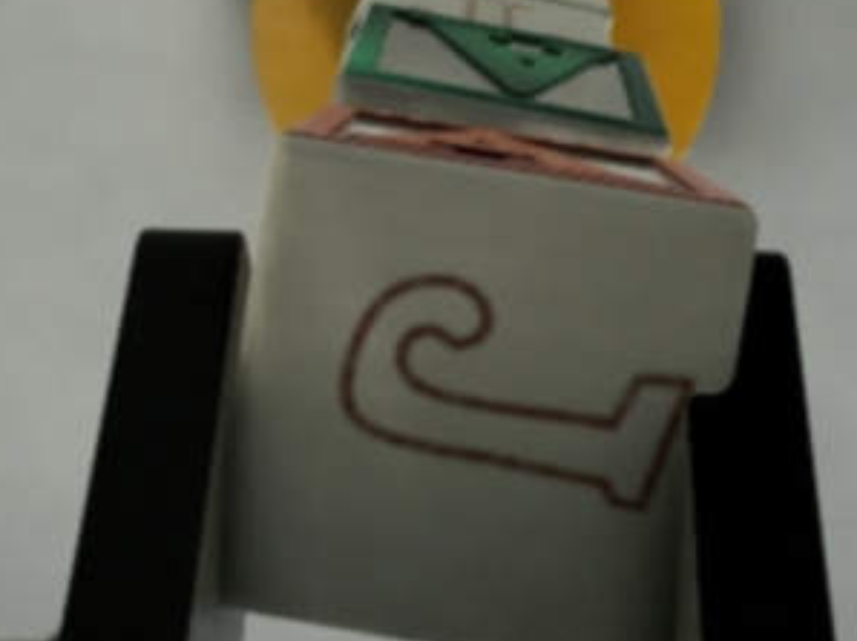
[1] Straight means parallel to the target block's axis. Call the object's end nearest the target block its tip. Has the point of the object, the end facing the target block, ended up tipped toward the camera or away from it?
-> Away from it
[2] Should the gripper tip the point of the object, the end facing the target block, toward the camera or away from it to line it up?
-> Toward the camera
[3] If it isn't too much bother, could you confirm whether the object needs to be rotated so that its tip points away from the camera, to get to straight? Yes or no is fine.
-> No
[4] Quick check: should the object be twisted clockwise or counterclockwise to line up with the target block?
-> clockwise
